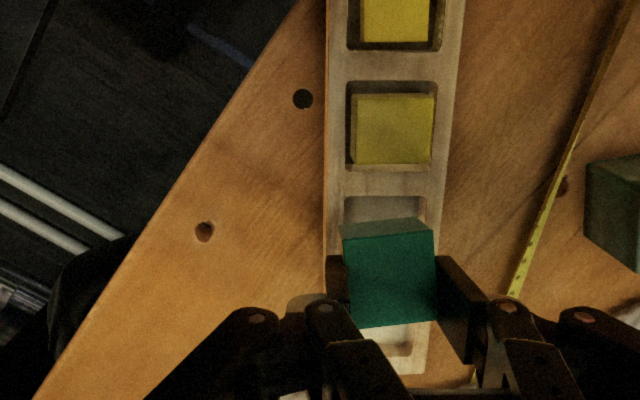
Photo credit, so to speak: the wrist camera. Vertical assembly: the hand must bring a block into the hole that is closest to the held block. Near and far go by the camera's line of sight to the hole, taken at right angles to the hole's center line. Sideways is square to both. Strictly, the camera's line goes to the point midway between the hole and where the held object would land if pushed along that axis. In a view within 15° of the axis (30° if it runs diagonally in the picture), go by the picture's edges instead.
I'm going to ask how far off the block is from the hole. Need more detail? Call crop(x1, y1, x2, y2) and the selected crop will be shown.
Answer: crop(270, 160, 480, 370)
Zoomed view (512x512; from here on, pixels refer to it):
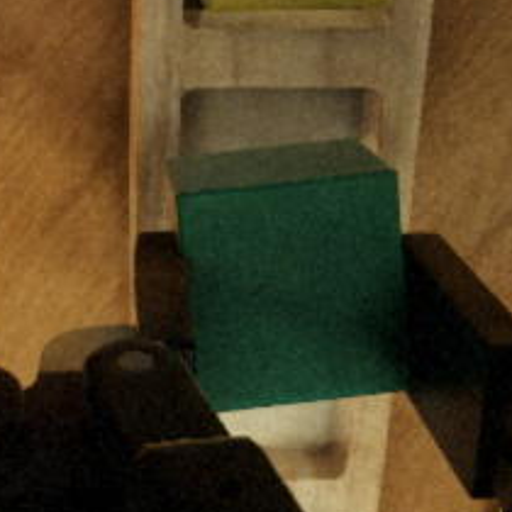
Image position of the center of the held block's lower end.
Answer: (267, 245)
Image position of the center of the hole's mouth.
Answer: (276, 184)
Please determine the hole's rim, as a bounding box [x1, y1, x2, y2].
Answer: [174, 87, 384, 276]
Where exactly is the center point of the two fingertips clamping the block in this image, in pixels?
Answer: (283, 280)
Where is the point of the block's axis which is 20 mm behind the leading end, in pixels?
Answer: (291, 287)
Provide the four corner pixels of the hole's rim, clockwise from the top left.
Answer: (179, 87), (384, 87), (365, 274), (174, 276)
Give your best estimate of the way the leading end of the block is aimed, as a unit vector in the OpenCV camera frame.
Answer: [-0.04, -0.17, 0.98]
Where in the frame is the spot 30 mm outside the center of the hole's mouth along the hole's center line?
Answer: (307, 261)
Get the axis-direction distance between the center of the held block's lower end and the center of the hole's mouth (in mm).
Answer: 28.3 mm
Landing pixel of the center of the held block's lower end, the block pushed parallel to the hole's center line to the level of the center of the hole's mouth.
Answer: (243, 174)
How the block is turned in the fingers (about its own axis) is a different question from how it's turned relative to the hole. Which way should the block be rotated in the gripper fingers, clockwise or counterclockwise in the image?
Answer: Clockwise
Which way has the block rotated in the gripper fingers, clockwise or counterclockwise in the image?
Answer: Counterclockwise
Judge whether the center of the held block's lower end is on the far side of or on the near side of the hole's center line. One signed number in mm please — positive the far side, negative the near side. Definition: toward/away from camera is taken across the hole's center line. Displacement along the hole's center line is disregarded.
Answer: -4.4
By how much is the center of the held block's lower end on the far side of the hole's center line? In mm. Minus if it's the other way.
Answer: -4.4
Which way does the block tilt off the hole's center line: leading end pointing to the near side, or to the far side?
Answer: Far side
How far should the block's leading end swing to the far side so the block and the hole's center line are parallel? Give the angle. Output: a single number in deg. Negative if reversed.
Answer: -10
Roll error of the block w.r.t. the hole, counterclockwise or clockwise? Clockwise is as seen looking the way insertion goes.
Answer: Counterclockwise
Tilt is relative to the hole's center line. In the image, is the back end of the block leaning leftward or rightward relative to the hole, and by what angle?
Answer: Rightward, 4°
